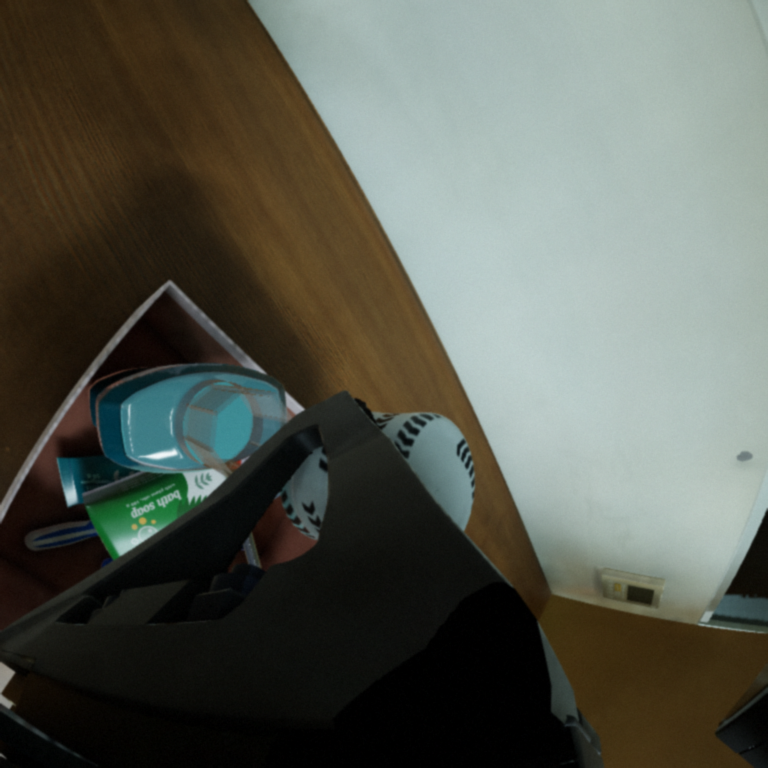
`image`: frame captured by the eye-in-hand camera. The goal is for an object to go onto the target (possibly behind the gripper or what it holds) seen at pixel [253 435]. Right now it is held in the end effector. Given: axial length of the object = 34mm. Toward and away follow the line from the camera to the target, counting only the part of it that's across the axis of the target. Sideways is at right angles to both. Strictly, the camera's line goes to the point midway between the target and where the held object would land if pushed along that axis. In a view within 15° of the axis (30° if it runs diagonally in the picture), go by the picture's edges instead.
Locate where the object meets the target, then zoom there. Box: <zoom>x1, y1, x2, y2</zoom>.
<zoom>130, 220, 530, 620</zoom>
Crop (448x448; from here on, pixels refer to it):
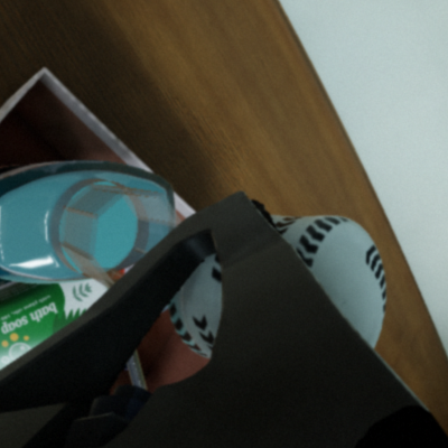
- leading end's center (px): (224, 289)
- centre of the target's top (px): (138, 241)
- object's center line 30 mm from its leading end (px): (327, 300)
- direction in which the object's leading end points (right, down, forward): [-0.72, 0.10, 0.69]
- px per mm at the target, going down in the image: 4.2
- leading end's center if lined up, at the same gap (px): (172, 251)
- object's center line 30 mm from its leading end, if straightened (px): (325, 321)
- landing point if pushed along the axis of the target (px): (186, 276)
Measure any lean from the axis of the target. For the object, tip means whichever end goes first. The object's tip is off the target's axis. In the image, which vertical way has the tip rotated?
Down
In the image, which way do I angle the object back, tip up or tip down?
Tip up
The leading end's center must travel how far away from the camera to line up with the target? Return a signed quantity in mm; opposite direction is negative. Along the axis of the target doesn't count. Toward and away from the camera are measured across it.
-16.3
